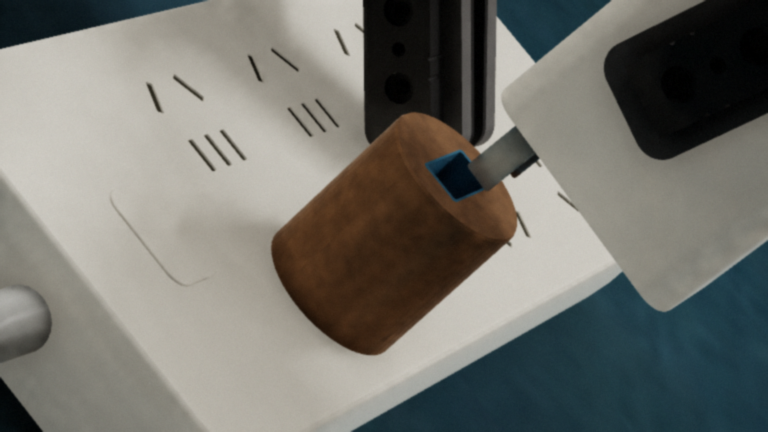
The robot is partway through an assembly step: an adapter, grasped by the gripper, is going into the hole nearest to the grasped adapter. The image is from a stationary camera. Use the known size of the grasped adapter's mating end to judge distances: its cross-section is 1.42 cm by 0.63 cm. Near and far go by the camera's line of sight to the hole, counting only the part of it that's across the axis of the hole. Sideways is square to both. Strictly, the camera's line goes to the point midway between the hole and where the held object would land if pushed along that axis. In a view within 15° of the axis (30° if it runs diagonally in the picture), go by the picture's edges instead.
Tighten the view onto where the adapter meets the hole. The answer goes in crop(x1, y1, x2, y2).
crop(360, 0, 670, 310)
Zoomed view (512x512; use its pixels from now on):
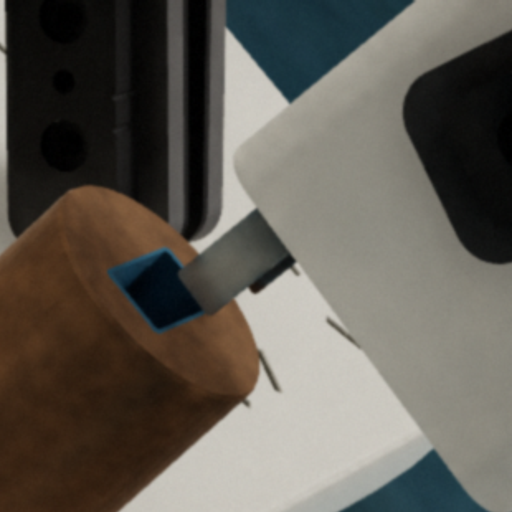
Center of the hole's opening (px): (162, 289)
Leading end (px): (216, 284)
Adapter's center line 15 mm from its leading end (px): (310, 208)
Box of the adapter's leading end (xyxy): [174, 250, 257, 319]
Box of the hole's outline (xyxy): [110, 250, 212, 330]
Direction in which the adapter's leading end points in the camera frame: [-0.68, 0.56, 0.47]
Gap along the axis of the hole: 5 mm
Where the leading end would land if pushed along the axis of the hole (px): (189, 309)
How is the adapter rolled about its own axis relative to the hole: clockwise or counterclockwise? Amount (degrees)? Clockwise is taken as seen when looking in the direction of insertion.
0 deg
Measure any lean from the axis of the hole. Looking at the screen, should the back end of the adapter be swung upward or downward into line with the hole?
upward
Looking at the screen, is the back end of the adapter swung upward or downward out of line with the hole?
downward
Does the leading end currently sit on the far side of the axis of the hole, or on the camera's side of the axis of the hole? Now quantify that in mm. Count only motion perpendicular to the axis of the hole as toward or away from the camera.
2 mm to the far side
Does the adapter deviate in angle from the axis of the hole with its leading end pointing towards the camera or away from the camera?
Away
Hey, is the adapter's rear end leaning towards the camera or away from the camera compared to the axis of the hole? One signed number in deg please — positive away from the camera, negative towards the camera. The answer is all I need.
-3
